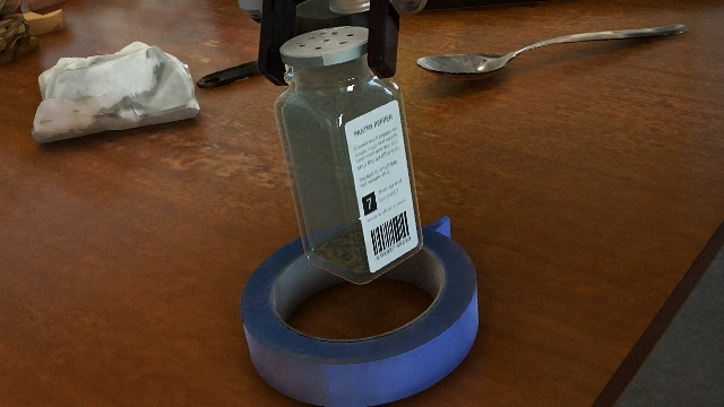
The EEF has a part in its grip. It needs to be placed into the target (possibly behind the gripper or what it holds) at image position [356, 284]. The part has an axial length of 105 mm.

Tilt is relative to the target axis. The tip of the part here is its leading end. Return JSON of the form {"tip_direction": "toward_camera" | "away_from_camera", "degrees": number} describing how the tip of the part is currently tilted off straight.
{"tip_direction": "toward_camera", "degrees": 5}

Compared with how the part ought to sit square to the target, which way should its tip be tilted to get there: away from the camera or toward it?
Away from the camera

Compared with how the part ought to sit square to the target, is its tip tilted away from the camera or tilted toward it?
Toward it

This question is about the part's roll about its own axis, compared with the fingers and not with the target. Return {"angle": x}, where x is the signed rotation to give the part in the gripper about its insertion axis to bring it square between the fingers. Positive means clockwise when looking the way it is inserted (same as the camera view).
{"angle": -33}

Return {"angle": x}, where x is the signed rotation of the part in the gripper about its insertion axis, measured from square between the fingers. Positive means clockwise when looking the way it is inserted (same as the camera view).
{"angle": 33}

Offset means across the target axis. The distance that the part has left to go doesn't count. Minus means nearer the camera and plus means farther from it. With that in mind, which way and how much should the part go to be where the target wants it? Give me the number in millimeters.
-16.5 mm

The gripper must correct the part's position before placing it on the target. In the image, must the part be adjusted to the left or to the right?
To the left

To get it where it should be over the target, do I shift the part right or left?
left
